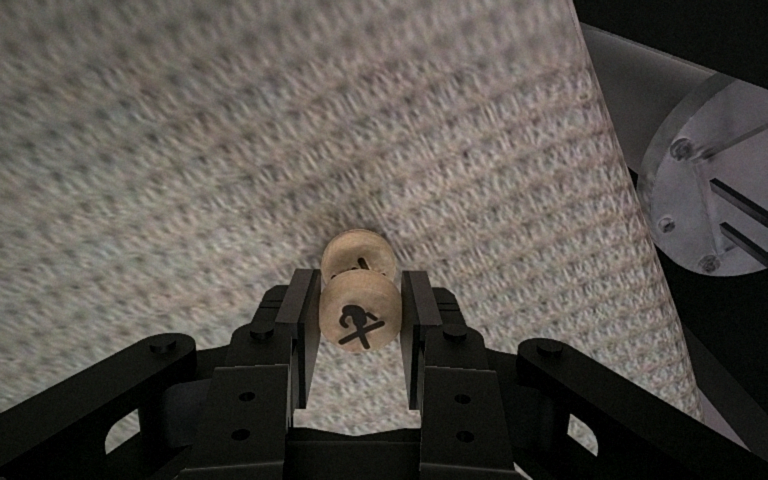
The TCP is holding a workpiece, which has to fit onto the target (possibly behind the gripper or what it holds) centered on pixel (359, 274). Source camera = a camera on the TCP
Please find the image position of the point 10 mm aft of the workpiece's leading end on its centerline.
(360, 322)

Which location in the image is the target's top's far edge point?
(362, 303)

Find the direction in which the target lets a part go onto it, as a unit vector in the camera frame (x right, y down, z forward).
[-0.10, -0.49, 0.86]

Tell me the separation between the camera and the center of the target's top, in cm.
18.2 cm

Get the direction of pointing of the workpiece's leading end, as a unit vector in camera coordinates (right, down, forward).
[-0.02, -0.54, 0.84]

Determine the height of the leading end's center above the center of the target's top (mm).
19 mm

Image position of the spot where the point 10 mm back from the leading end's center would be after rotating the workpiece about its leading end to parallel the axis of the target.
(363, 320)

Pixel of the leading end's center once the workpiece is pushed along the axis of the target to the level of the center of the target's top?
(357, 266)

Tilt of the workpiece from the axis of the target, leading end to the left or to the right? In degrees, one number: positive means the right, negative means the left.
5

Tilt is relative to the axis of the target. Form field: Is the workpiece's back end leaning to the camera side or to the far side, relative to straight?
The back end leans 3° to the far side.

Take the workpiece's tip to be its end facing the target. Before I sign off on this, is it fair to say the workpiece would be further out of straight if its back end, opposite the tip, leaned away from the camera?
Yes

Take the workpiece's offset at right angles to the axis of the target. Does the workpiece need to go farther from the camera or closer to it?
Farther from the camera, by 4 mm.

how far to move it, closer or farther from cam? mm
farther, 4 mm

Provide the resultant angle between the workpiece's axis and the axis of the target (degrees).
6°
